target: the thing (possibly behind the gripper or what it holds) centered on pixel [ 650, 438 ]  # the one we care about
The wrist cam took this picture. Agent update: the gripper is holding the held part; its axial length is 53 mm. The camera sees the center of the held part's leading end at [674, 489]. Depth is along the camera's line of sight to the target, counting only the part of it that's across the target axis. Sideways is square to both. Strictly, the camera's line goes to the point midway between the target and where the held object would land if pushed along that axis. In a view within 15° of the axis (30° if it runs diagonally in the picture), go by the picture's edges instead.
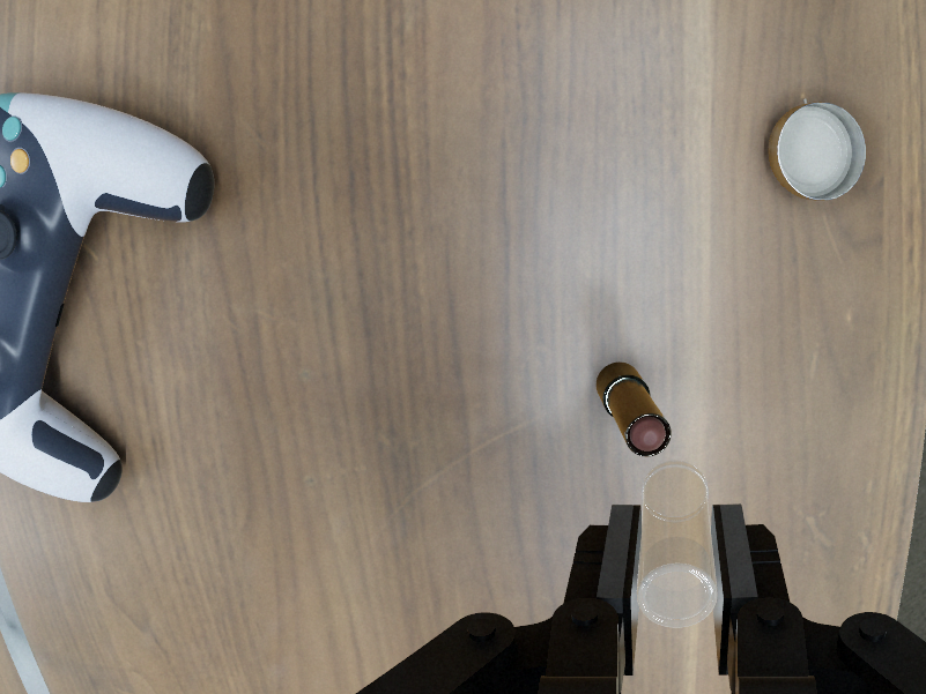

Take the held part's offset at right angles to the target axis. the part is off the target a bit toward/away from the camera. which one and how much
away, 2.7 mm
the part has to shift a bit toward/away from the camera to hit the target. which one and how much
toward, 2.7 mm
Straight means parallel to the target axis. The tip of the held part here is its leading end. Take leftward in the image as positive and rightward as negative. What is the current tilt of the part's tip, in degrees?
-12.3°
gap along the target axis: 32.0 mm
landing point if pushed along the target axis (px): [650, 447]
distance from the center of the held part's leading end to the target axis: 3.0 mm
